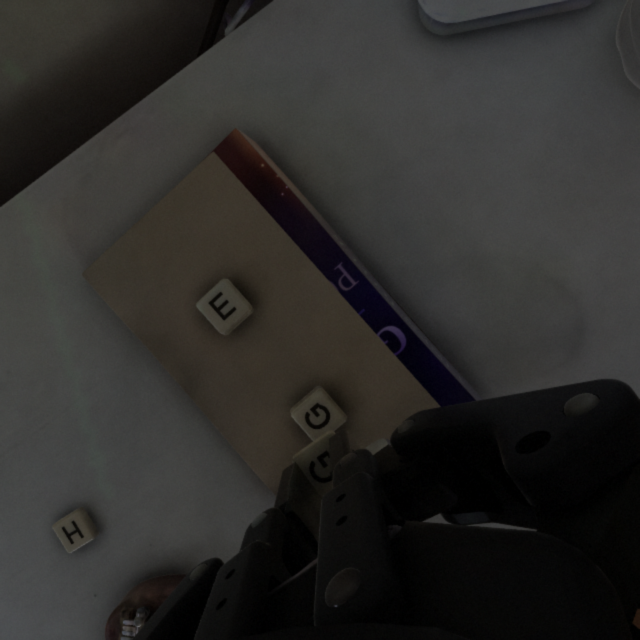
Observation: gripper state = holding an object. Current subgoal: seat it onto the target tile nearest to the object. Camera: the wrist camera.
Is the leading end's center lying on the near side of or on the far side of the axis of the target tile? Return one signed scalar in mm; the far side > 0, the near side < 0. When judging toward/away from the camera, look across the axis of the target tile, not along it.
+7
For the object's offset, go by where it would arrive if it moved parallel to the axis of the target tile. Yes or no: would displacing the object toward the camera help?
Yes
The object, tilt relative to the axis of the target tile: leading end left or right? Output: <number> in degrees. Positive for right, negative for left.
-4
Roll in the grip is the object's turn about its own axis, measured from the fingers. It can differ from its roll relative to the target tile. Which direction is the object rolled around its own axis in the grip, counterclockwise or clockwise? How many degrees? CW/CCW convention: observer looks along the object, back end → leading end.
0°
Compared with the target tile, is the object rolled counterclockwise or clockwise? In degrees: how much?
6° clockwise
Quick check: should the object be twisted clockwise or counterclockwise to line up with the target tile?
counterclockwise
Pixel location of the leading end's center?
[326, 462]
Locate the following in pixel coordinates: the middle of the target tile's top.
[318, 417]
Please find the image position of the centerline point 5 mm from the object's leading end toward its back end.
[326, 467]
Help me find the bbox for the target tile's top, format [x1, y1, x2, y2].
[289, 388, 348, 446]
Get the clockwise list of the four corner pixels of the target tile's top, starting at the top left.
[289, 415], [320, 388], [348, 420], [316, 446]
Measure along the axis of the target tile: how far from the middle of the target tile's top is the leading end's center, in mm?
33 mm
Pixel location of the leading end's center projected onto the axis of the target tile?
[312, 440]
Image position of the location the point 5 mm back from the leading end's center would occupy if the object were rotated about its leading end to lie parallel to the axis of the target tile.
[325, 467]
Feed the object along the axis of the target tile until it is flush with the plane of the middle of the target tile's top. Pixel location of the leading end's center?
[329, 435]
